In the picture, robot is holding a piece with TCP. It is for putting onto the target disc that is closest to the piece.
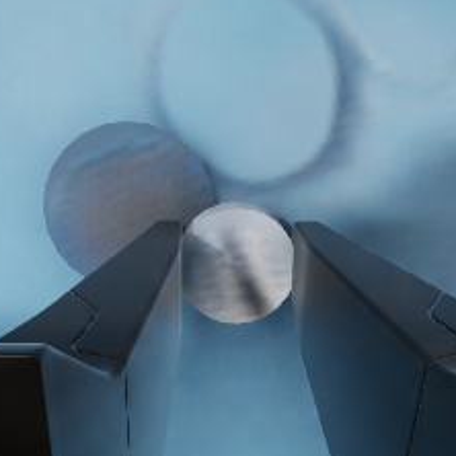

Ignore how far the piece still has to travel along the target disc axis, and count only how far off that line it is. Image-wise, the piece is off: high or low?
Low
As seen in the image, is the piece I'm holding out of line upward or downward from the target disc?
downward
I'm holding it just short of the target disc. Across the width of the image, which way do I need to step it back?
To the left.
